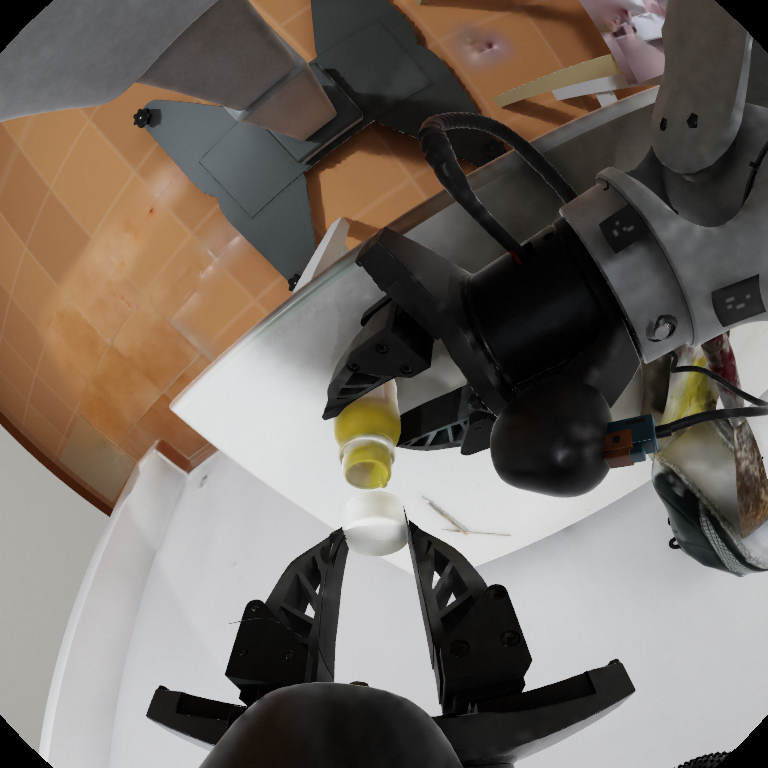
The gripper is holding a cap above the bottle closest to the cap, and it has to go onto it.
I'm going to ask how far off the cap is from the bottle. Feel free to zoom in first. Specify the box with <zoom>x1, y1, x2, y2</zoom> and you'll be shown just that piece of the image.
<zoom>300, 410, 460, 570</zoom>
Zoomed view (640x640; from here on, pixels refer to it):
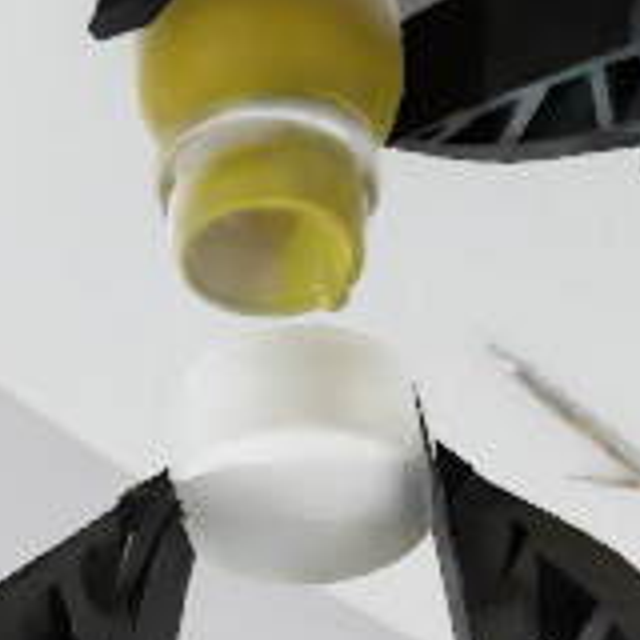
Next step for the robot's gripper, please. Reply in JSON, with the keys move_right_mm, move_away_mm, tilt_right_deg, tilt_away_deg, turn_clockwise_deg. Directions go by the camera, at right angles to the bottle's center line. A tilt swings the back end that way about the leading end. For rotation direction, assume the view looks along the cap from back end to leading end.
{"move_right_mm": -2.9, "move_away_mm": -0.1, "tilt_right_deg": 0, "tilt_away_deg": 7, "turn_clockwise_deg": 0}
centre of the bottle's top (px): [274, 268]
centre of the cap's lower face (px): [301, 410]
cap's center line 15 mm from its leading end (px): [304, 507]
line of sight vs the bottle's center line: 51°
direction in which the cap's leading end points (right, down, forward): [-0.04, -0.48, 0.88]
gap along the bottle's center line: 22.9 mm
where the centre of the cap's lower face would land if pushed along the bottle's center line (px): [296, 267]
